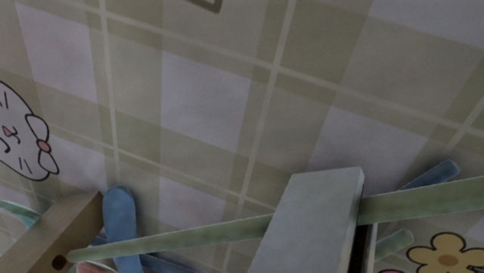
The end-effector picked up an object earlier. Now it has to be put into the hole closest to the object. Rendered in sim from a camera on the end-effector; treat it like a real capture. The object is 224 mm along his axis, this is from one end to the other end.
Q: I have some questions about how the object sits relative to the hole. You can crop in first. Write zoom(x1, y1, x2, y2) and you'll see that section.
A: zoom(30, 173, 130, 273)
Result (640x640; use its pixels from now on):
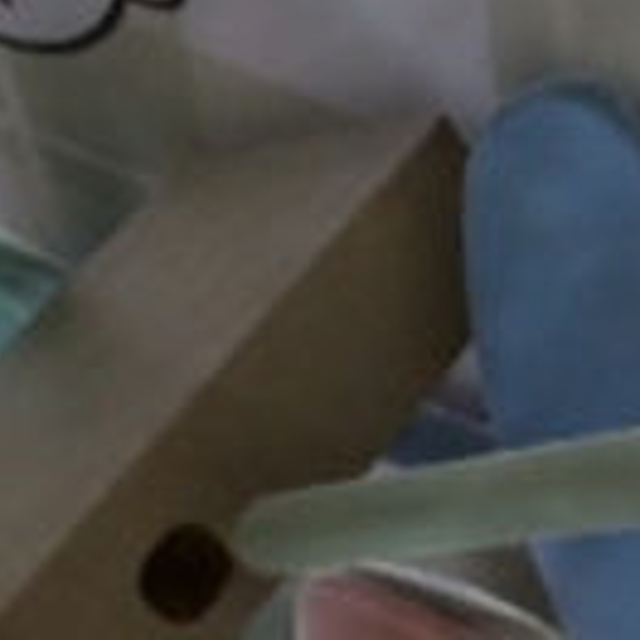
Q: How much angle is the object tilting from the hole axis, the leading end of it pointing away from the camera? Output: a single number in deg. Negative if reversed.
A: -3.5
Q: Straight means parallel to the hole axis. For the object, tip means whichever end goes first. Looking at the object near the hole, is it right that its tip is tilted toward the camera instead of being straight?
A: Yes
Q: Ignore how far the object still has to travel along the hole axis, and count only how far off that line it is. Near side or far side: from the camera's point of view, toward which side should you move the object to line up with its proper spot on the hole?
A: Near side
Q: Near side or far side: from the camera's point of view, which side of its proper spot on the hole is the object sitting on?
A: Far side
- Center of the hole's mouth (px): [186, 573]
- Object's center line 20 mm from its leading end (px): [447, 507]
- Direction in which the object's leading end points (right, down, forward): [-0.86, 0.25, 0.44]
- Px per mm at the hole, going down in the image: 14.7
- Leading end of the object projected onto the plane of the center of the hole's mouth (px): [215, 538]
